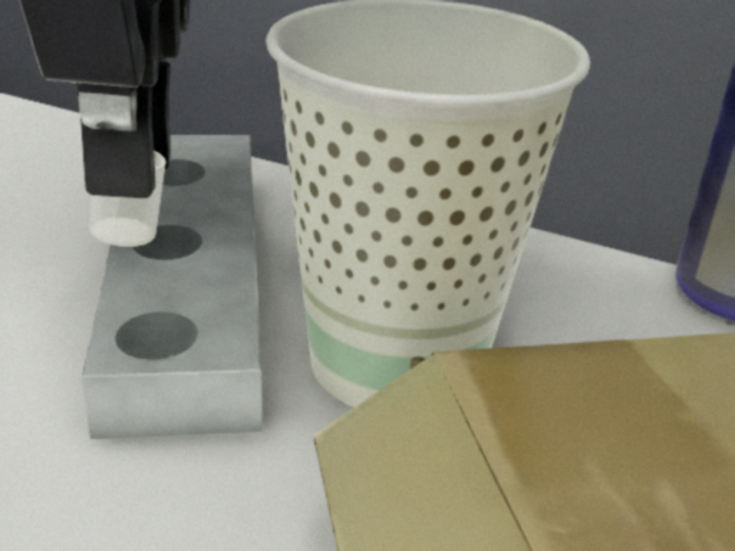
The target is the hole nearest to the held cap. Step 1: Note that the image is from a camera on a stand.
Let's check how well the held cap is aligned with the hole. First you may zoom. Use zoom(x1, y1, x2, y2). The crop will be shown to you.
zoom(0, 60, 290, 350)
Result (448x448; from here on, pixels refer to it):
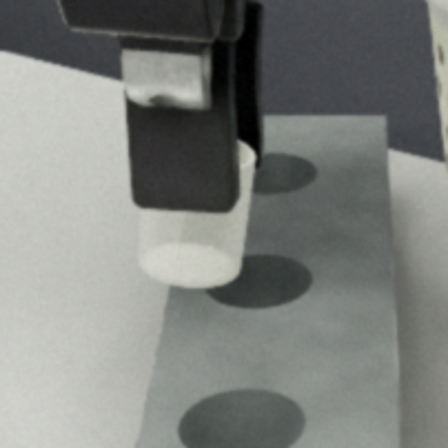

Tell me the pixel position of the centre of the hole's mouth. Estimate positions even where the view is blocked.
(258, 280)

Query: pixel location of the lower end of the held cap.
(189, 267)

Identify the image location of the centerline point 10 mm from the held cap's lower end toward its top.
(193, 227)

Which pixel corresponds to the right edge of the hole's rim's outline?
(312, 276)

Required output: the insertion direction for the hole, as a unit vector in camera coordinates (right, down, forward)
[-0.06, 0.84, 0.54]

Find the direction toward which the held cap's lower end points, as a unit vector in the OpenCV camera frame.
[-0.20, 0.88, 0.44]

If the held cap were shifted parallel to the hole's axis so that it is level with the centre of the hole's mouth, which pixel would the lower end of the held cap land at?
(191, 283)

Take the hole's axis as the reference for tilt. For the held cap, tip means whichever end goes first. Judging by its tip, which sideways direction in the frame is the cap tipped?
Left

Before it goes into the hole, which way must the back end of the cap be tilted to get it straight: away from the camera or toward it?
The back end must be tilted 4° toward the camera.
